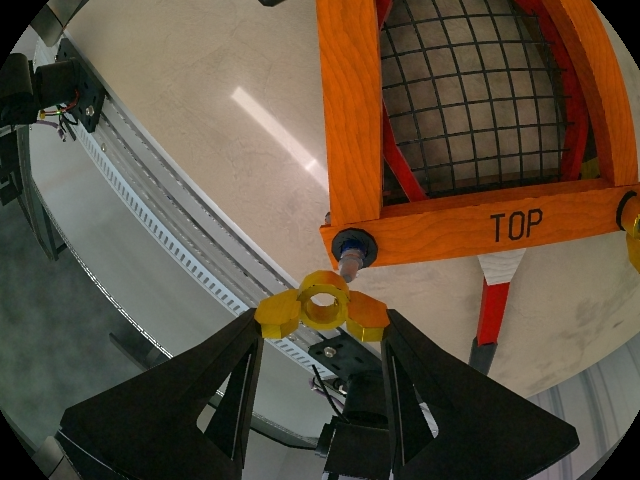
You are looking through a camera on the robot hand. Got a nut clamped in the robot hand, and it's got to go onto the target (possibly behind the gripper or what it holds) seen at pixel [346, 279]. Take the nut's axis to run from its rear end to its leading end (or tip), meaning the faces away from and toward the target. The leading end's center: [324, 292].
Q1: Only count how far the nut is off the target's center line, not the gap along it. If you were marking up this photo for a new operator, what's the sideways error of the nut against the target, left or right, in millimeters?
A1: Left, 7.9 mm
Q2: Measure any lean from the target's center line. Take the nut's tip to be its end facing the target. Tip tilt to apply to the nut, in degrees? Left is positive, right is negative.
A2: -9°
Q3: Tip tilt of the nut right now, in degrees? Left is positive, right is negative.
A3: +9°
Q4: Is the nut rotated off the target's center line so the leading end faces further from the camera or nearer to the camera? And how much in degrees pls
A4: 18 degrees further
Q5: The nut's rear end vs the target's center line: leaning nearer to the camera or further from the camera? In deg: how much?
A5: 18 degrees nearer
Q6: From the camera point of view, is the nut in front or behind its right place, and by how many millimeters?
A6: Behind, 2.4 mm
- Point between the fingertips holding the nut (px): [323, 321]
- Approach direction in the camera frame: [0.26, -0.52, 0.81]
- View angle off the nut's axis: 28 degrees
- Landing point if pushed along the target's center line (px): [329, 277]
